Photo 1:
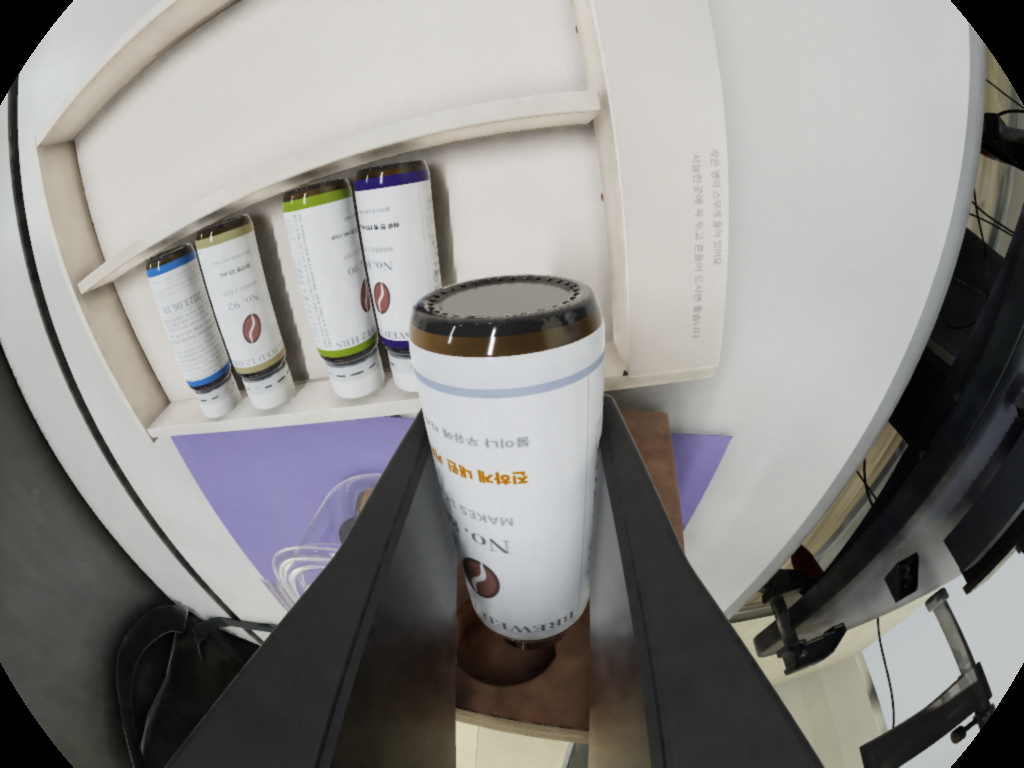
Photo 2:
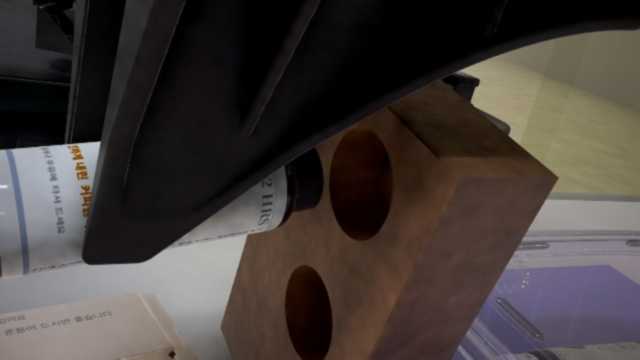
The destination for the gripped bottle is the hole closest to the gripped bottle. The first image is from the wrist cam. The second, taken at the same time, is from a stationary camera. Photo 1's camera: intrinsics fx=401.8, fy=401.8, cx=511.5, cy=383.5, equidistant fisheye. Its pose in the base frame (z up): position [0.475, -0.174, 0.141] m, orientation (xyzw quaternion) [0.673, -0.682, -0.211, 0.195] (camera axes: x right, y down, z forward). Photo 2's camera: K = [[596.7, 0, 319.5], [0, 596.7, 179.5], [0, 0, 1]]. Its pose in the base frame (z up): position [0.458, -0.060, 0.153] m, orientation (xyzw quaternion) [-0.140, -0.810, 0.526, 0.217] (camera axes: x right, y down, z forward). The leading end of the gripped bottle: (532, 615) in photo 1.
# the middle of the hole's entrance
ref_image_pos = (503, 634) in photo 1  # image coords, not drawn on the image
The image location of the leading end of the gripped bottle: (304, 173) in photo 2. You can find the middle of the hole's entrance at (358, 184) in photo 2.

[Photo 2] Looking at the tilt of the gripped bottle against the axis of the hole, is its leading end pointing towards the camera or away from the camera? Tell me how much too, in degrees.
1° away
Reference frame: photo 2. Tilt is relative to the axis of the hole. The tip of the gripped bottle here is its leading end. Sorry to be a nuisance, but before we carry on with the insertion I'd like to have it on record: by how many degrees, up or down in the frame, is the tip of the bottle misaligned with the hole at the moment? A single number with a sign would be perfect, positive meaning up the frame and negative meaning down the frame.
+7°
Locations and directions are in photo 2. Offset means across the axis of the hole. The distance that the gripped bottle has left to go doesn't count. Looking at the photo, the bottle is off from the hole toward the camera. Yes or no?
No
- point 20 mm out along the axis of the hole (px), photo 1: (500, 601)
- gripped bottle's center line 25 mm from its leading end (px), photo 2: (206, 186)
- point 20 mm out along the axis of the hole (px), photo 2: (284, 184)
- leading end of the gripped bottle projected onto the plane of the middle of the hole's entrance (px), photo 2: (344, 174)
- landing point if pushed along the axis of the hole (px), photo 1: (531, 633)
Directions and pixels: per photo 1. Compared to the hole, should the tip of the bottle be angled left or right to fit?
Left.
